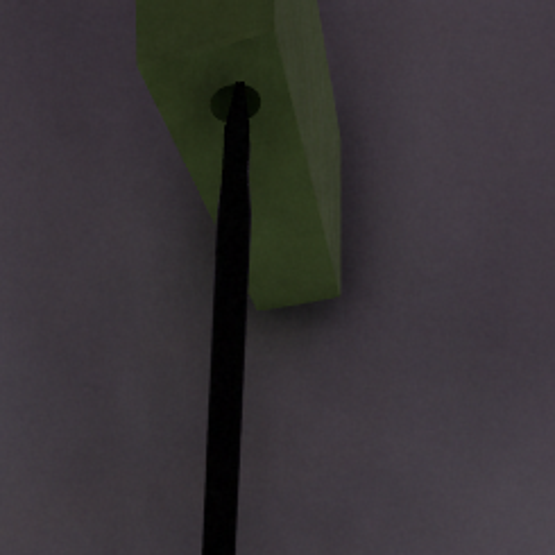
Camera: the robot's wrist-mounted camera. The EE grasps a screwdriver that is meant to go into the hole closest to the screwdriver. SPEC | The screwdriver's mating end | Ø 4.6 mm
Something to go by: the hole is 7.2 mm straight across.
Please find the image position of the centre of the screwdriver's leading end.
(239, 84)
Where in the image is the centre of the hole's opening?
(235, 104)
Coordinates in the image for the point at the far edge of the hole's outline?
(235, 122)
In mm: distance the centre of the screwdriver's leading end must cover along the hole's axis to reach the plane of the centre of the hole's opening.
2.5 mm
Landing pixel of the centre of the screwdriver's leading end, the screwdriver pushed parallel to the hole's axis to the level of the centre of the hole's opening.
(239, 64)
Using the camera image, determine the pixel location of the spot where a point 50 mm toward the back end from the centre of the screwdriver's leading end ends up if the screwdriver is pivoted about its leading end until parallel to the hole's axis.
(243, 477)
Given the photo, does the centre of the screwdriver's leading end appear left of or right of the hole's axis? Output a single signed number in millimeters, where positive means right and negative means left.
0.7
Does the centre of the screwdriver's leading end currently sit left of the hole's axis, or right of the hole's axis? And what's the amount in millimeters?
Right, 0.7 mm
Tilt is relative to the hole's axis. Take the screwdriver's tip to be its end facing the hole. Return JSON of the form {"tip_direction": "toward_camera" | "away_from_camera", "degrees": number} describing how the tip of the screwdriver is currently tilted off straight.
{"tip_direction": "away_from_camera", "degrees": 2}
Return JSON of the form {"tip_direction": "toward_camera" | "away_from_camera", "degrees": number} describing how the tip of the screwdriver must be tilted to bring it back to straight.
{"tip_direction": "toward_camera", "degrees": 2}
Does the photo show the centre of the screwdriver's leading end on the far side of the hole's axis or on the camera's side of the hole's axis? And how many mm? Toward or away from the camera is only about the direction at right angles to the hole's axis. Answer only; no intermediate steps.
Camera's side, 6.8 mm
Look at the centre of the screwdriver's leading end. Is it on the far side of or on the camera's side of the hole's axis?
Camera's side
